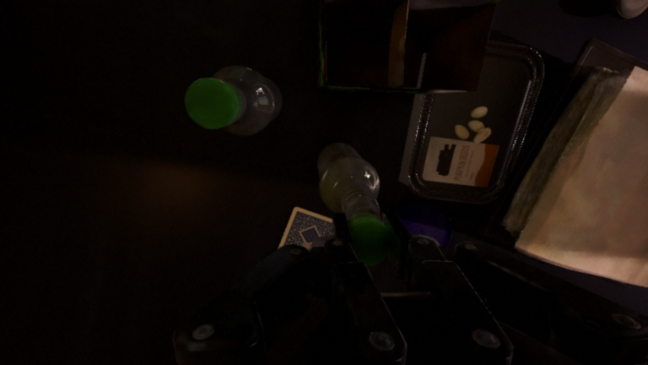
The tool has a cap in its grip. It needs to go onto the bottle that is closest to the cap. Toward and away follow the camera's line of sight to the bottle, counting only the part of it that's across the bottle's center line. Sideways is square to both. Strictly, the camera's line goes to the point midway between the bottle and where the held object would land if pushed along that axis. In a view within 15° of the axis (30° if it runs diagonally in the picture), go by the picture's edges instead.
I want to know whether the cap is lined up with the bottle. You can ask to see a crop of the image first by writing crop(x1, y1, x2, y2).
crop(310, 160, 410, 260)
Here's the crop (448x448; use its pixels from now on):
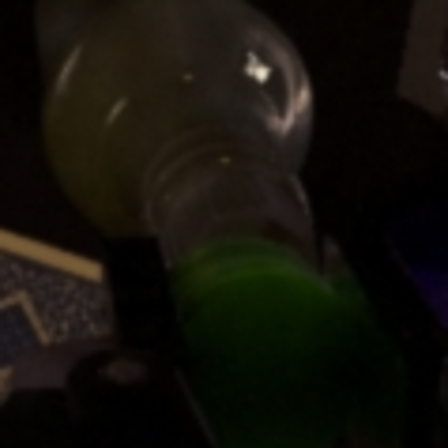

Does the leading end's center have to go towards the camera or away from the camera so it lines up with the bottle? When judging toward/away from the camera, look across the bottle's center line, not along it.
Towards

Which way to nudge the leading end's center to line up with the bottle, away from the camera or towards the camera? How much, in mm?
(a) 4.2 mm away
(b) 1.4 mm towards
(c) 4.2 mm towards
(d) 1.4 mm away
c
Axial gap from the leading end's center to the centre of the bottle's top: 4.7 mm
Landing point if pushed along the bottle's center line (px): [232, 311]
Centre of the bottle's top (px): [249, 273]
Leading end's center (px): [239, 327]
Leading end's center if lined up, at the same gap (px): [256, 288]
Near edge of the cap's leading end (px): [201, 244]
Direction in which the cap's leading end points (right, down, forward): [-0.03, -0.15, 0.99]
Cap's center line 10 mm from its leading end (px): [252, 353]
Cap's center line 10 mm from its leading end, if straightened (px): [254, 364]

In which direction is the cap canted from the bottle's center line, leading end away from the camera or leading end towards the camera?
Away

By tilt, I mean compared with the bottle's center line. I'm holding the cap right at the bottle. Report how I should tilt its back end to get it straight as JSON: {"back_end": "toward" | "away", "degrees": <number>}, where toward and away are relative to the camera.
{"back_end": "away", "degrees": 8}

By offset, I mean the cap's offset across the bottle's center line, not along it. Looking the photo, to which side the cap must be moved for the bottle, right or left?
Right
